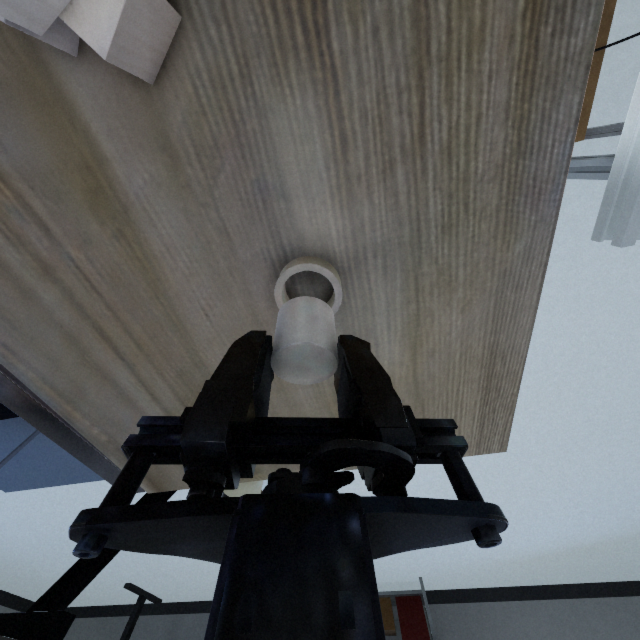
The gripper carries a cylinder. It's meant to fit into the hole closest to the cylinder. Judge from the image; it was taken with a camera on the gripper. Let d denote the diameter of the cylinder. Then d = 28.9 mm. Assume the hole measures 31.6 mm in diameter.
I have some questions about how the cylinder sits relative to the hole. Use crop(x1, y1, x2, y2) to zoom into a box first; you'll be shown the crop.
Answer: crop(200, 260, 370, 430)
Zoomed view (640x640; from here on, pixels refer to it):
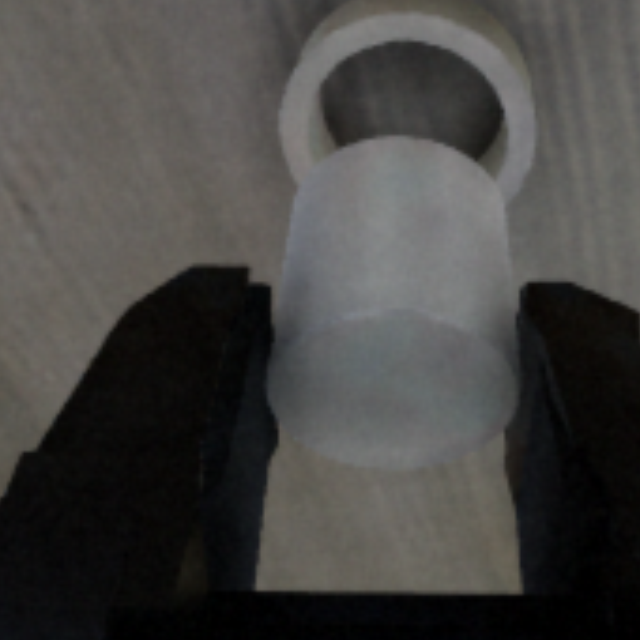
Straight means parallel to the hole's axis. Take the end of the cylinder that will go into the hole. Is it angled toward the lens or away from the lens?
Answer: Toward the lens
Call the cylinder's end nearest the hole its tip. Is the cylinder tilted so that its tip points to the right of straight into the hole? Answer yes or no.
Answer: no
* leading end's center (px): [399, 221]
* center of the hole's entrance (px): [407, 138]
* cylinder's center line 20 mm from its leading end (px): [396, 331]
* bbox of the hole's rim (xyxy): [307, 41, 507, 224]
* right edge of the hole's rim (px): [507, 152]
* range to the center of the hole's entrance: 15.0 cm
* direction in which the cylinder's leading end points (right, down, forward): [-0.02, -0.67, 0.74]
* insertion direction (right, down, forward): [0.02, -0.51, 0.86]
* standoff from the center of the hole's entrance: 25.3 mm
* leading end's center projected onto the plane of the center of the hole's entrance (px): [410, 141]
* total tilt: 12 degrees
